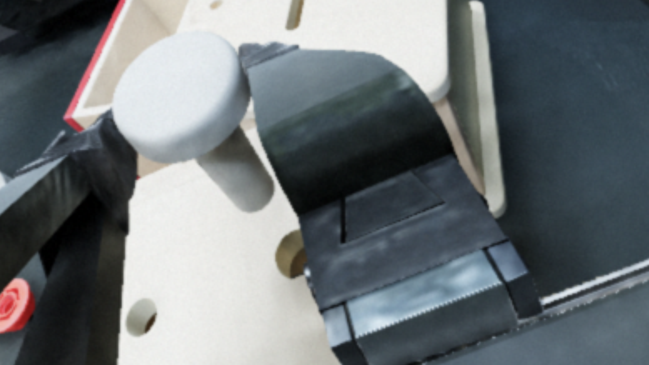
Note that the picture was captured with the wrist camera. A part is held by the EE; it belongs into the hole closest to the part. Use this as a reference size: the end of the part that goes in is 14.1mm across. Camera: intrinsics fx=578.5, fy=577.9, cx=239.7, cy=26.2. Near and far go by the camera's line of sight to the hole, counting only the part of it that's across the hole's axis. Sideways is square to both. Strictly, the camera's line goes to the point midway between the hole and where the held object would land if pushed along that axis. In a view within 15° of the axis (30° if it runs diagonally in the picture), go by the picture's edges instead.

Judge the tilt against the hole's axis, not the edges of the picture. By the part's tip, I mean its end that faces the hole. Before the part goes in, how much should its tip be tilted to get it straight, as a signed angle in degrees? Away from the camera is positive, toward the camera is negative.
-4°
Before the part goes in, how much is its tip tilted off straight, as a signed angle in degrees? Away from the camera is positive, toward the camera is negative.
+4°
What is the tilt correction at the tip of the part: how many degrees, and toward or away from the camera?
4° toward the camera
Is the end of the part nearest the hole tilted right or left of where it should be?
left
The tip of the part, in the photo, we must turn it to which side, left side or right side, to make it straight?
right
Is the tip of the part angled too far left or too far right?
Too far left
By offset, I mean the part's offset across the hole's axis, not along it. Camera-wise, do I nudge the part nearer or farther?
nearer
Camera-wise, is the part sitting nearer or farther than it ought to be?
farther
